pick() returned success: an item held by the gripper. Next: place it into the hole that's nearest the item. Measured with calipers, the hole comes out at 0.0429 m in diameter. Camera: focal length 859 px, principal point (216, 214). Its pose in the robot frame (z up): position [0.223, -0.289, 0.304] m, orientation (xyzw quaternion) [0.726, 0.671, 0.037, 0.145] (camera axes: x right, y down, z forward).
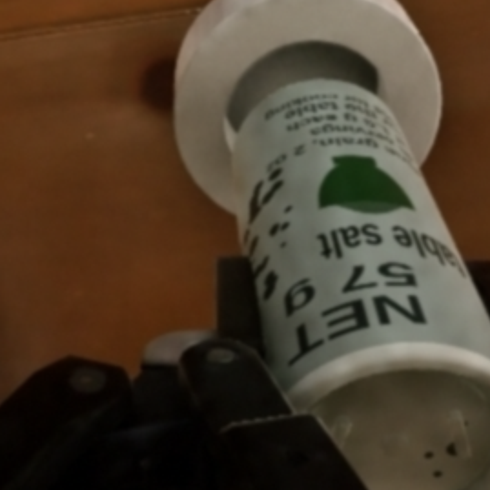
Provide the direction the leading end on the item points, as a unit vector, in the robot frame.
[-0.31, -0.13, -0.94]

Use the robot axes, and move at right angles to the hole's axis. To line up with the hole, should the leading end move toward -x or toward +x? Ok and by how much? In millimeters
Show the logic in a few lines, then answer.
Move to the right ≈ 0.3 mm, along [-0.19, 0.98, -0.08]
Move further from the camera ≈ -1.8 mm, along [0.93, 0.15, -0.33]
x: 0.3 × -0.19 + -1.8 × 0.93 = -1.7 mm
Answer: 1.7 mm -x

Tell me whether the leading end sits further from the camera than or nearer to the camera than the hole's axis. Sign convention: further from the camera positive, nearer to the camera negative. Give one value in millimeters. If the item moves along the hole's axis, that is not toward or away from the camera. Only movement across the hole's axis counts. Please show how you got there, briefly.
Leading end at (316, 155), hole at (307, 119)
Gap along the axis ≈ 15.8 mm
Pushed straight in, it lands at (308, 126)
Its miss has a component of 6.2 px further from the camera
Scale that way ≈ 3.46 px/mm
Offset = 6.2 / 3.46 = 1.8 mm
Answer: +1.8

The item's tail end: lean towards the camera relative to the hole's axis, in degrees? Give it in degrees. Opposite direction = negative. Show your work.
Leading end at (316, 155)
50 mm back along its center line: (348, 279)
If it were straight, that would be at (350, 280)
The difference has a component of 1.4 px nearer to the camera
At about 4.1 px/mm, that's 1.4 / 4.1 = 0.3 mm
Its tail end leans asin(0.3 / 50) = 0° that way
Answer: 0

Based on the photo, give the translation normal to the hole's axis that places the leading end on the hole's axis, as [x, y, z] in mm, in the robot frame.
[-1.7, 0.0, 0.6]
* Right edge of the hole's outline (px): (390, 96)
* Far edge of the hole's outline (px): (326, 188)
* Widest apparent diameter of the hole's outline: 169 px
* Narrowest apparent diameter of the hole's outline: 148 px
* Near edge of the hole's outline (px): (287, 44)
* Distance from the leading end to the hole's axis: 1.8 mm
